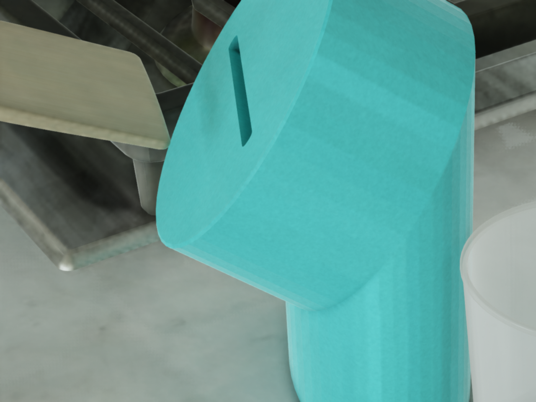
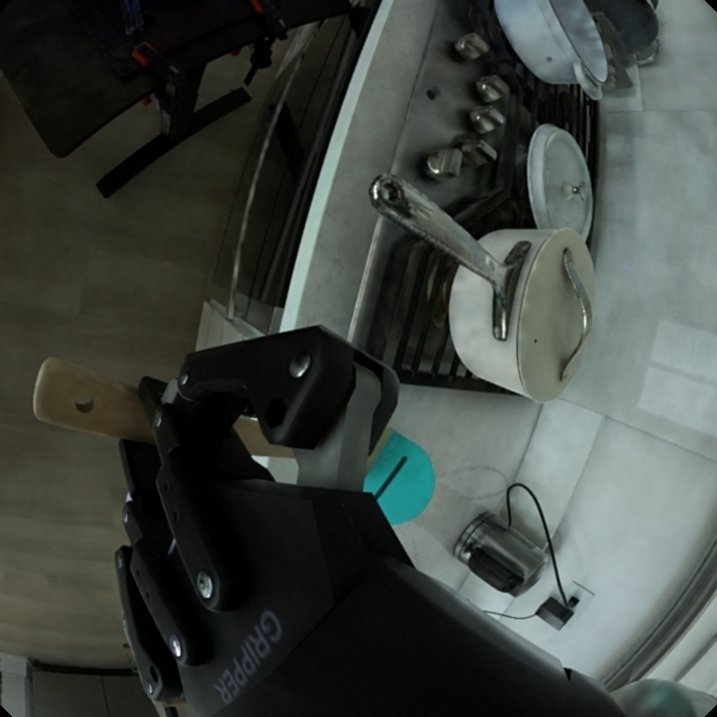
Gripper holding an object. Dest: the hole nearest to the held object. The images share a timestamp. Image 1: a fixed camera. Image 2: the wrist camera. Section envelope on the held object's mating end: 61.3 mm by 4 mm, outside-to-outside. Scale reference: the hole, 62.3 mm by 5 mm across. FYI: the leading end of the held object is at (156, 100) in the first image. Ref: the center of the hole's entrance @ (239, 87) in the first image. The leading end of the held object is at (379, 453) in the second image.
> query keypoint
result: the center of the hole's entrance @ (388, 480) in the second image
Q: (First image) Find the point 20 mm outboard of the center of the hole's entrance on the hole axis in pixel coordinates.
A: (176, 55)
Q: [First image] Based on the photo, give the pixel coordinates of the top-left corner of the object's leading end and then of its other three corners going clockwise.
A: (143, 57), (174, 139), (171, 148), (141, 66)
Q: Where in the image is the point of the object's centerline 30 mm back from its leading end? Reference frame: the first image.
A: (56, 80)
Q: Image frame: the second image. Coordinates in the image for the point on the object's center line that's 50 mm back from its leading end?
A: (356, 451)
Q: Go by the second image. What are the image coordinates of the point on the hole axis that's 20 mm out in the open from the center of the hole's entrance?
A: (385, 481)
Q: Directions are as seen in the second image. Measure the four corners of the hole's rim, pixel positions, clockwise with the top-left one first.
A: (403, 455), (407, 458), (372, 505), (368, 502)
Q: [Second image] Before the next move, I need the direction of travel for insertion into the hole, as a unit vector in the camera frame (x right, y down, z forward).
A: [0.22, 0.29, 0.93]
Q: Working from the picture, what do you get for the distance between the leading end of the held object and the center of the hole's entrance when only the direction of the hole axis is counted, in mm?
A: 13 mm
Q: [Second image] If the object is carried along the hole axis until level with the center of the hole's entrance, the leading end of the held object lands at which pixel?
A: (381, 453)
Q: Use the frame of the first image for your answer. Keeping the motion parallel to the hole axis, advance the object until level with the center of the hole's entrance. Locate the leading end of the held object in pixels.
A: (195, 119)
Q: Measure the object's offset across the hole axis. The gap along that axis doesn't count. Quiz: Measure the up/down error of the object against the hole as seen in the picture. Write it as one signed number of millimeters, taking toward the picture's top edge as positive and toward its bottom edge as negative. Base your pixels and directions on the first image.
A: -14 mm
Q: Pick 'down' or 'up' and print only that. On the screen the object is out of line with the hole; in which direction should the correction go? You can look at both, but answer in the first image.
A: up
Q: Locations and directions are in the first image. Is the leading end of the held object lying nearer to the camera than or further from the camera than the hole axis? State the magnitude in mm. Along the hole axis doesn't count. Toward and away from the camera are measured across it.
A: further, 26 mm
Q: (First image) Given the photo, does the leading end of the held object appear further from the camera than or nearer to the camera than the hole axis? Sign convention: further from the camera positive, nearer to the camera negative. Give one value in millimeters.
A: 26
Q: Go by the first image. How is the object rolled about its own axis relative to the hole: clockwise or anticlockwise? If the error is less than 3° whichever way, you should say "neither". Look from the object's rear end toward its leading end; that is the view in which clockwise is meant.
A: anticlockwise
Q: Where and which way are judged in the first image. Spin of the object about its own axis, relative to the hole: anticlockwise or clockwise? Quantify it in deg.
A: anticlockwise, 3.8°
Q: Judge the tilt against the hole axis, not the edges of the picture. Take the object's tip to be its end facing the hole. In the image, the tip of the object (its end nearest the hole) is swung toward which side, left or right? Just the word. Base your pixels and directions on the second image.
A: right
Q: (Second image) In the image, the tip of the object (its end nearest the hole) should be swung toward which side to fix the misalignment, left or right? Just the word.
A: left
